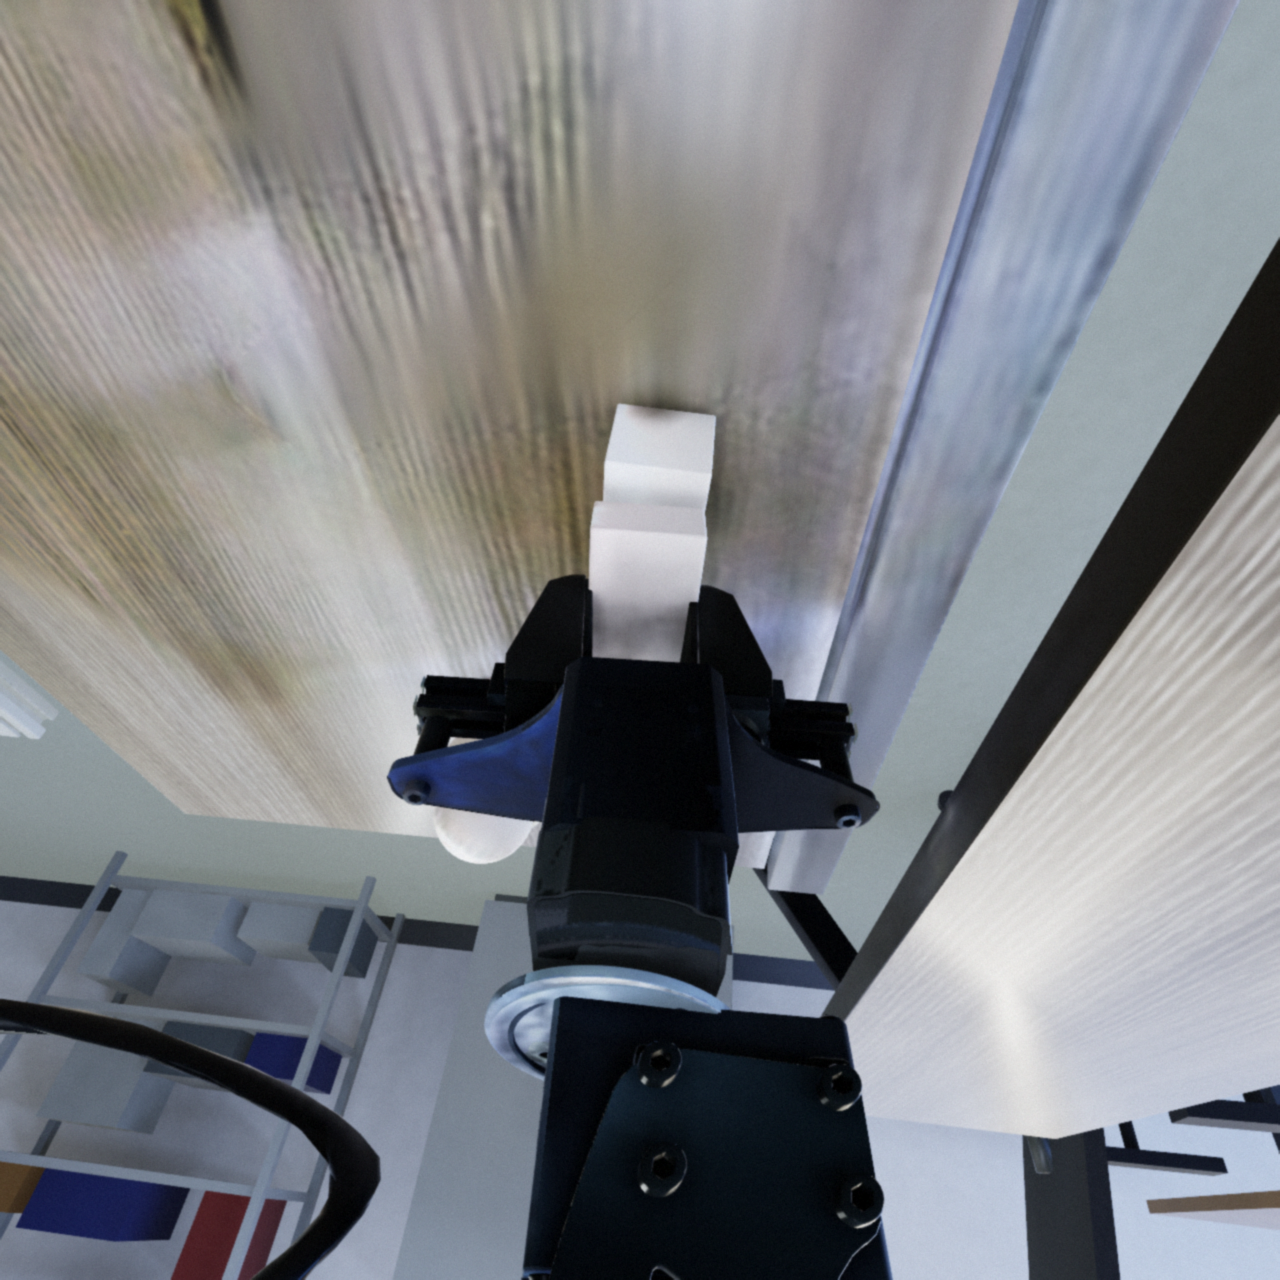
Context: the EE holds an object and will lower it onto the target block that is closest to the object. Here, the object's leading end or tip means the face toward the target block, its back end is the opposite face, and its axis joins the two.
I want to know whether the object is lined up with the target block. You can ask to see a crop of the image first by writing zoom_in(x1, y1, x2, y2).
zoom_in(500, 320, 870, 690)
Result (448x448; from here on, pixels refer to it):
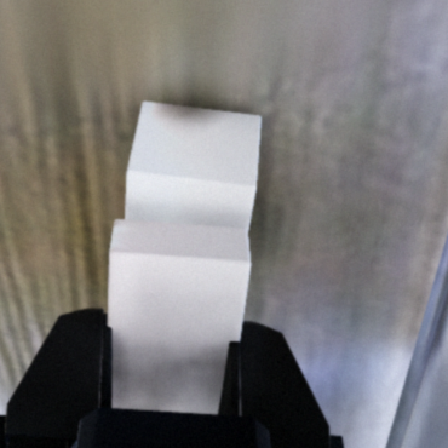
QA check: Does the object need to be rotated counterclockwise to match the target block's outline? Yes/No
No
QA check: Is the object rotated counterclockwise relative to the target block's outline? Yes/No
Yes
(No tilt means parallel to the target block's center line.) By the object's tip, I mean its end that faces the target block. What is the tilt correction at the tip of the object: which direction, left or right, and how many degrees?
Right, 3.4°
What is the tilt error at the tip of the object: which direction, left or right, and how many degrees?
Left, 3.4°
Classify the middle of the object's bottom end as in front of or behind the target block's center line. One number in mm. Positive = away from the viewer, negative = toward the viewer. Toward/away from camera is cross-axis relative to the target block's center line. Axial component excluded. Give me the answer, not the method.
0
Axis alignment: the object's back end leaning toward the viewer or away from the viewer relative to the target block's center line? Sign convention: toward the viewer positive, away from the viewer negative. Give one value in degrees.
12.3
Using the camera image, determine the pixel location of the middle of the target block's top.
(180, 276)
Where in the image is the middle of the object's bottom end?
(171, 333)
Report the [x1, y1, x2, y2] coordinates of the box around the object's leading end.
[108, 217, 248, 431]
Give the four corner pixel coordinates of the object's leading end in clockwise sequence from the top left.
(114, 217), (248, 226), (220, 431), (108, 423)
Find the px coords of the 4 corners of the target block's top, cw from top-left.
(127, 171), (257, 188), (223, 360), (118, 346)
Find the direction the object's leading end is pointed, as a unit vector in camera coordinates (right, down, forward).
[0.02, -0.62, 0.78]
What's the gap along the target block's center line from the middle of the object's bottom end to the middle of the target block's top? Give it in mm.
20 mm
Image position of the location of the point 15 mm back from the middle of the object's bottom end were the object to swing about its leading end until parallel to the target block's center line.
(165, 382)
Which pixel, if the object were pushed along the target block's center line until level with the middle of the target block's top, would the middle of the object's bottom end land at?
(180, 276)
